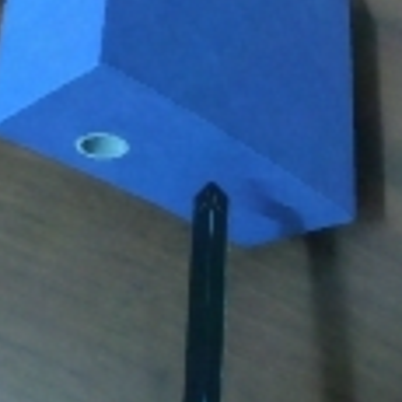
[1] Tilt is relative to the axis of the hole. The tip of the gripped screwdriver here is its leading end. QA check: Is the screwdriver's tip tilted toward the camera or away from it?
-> The tip is tilted 8° away from the camera.
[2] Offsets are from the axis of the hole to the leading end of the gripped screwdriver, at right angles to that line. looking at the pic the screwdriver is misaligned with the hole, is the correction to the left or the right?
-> to the left
